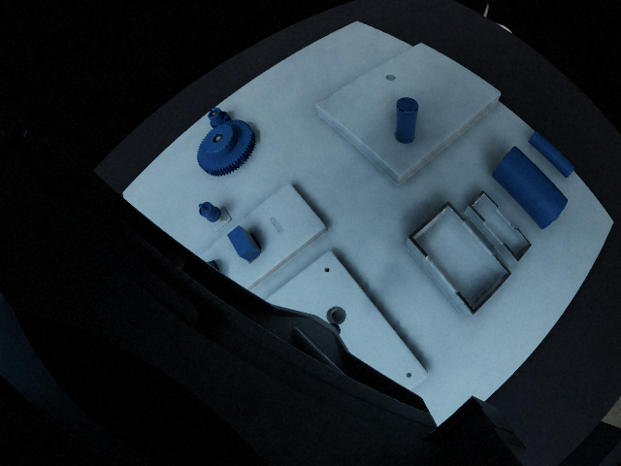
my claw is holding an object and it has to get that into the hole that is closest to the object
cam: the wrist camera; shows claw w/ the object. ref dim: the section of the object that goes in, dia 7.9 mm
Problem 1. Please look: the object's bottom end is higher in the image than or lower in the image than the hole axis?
lower
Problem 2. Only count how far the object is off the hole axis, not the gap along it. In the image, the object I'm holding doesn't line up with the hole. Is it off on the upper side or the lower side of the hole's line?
lower
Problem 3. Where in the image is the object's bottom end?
(333, 330)
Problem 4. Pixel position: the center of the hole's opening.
(336, 315)
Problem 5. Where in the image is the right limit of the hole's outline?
(342, 315)
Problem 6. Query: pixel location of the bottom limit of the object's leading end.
(333, 337)
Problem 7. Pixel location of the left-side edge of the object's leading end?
(326, 330)
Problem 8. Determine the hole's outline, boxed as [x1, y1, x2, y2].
[329, 309, 342, 322]
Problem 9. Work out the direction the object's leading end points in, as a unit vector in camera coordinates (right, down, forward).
[0.48, 0.24, 0.84]
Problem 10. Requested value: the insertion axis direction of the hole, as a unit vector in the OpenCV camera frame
[0.24, 0.31, 0.92]
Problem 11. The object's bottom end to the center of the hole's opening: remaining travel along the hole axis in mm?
Hard to tell when looking along the axis: roughly 17 to 36 mm. A side view would settle it.
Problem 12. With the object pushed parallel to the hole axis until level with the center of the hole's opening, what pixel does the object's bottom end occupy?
(341, 328)
